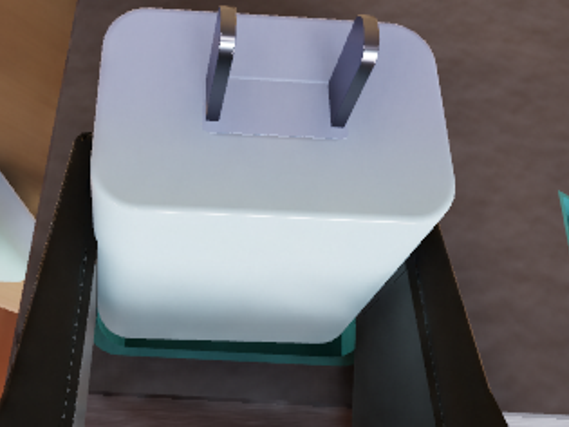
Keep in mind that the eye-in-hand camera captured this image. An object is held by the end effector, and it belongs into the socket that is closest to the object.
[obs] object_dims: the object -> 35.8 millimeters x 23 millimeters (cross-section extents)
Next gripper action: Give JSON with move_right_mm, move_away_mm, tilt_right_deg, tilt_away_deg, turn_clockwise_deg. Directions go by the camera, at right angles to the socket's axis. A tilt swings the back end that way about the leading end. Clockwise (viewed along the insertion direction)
{"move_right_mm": 1.3, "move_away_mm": 3.8, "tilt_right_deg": -7, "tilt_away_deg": 0, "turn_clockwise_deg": 3}

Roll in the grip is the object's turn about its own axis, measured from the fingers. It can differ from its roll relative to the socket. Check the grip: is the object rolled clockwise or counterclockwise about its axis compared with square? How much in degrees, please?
Clockwise, 1 degree

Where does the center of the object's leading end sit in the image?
(224, 259)

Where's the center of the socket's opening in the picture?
(233, 256)

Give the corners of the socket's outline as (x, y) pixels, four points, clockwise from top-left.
(115, 166), (360, 176), (369, 359), (90, 345)

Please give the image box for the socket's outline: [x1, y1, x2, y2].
[90, 166, 369, 359]

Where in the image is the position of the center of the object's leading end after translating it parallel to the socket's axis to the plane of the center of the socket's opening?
(225, 280)

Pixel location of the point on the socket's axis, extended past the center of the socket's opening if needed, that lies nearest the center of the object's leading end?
(233, 233)
